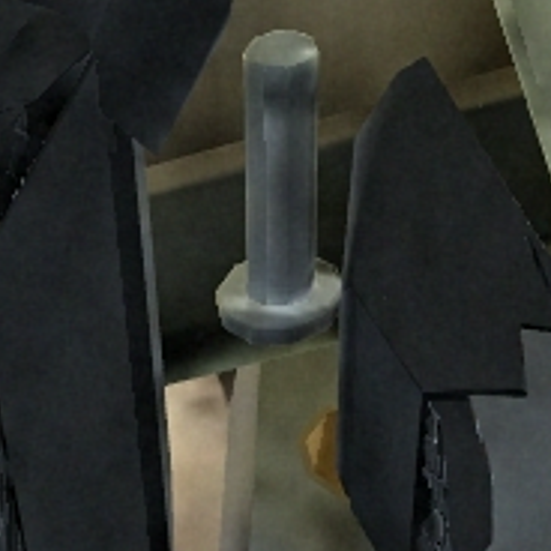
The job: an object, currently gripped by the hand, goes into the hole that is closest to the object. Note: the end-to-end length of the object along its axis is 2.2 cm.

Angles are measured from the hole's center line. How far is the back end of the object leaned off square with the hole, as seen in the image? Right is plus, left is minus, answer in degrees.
-8°
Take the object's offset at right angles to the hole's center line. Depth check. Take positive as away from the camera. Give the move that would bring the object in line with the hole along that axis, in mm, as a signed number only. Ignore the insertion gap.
-1
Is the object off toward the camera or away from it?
away
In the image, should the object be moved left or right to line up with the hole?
Right
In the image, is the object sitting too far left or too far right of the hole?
Left
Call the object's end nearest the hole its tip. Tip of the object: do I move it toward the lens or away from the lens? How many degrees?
Toward the lens, 7°
